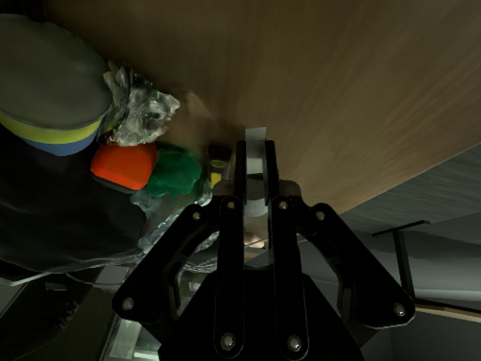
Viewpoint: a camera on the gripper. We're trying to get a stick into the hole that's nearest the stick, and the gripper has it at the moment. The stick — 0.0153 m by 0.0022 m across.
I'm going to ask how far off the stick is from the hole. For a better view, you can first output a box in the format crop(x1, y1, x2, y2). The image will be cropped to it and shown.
crop(200, 130, 300, 230)
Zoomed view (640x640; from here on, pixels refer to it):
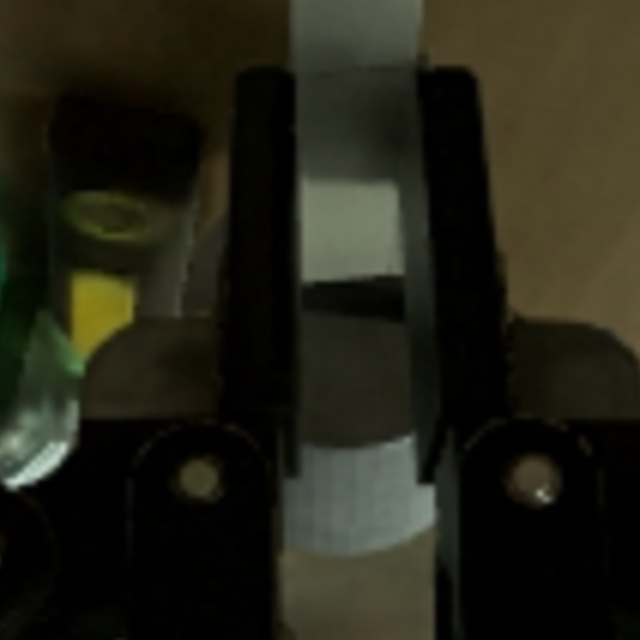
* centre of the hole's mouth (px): (343, 300)
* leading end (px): (342, 273)
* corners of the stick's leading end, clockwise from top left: (280, 272), (401, 259), (403, 275), (282, 287)
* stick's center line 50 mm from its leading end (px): (356, 22)
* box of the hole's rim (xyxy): [274, 279, 412, 322]
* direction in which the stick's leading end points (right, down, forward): [0.03, 0.44, 0.90]
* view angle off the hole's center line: 28.5°
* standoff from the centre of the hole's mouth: 3.7 mm
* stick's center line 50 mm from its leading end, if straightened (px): (348, 10)
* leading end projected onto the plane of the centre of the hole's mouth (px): (341, 287)
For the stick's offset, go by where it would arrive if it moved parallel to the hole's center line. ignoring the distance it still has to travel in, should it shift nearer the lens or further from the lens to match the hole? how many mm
nearer the lens, 1.9 mm
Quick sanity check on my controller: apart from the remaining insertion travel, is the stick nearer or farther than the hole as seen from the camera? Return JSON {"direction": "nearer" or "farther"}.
{"direction": "farther"}
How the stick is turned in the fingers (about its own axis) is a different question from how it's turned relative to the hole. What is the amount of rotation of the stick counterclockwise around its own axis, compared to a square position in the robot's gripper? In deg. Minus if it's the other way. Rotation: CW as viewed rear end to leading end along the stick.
6.4
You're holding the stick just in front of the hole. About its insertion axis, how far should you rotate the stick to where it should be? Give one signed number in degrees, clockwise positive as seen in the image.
+14.1°
